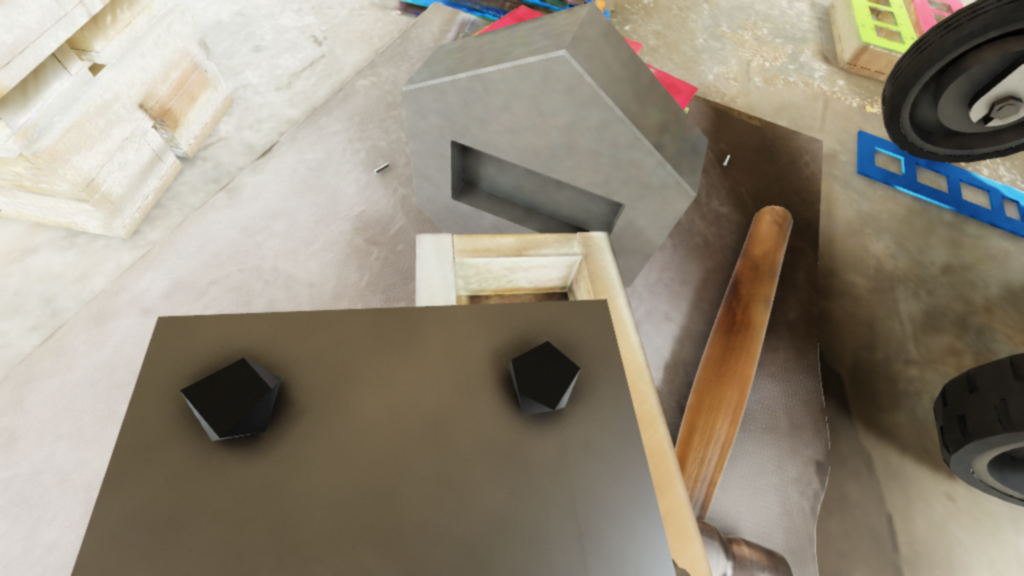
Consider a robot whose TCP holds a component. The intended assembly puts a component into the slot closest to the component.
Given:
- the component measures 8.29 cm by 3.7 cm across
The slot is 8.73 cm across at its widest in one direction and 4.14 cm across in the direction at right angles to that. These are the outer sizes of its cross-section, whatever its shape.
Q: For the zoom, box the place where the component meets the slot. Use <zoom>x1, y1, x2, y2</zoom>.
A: <zoom>360, 50, 720, 410</zoom>
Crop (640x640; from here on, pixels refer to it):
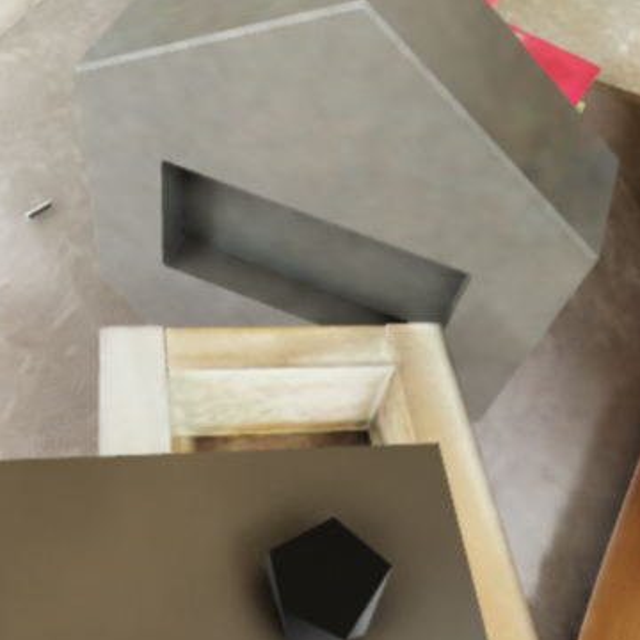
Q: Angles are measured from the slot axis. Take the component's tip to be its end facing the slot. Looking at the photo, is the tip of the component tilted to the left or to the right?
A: To the left.
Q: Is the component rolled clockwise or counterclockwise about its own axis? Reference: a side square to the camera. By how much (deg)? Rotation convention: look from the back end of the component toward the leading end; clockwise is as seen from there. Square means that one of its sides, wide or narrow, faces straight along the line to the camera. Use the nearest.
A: clockwise, 11.7°
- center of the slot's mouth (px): (302, 269)
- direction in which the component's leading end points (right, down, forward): [-0.12, -0.85, 0.52]
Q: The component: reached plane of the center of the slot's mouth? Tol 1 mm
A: no
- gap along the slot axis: 36 mm
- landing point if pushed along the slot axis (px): (314, 272)
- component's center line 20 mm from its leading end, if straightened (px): (238, 430)
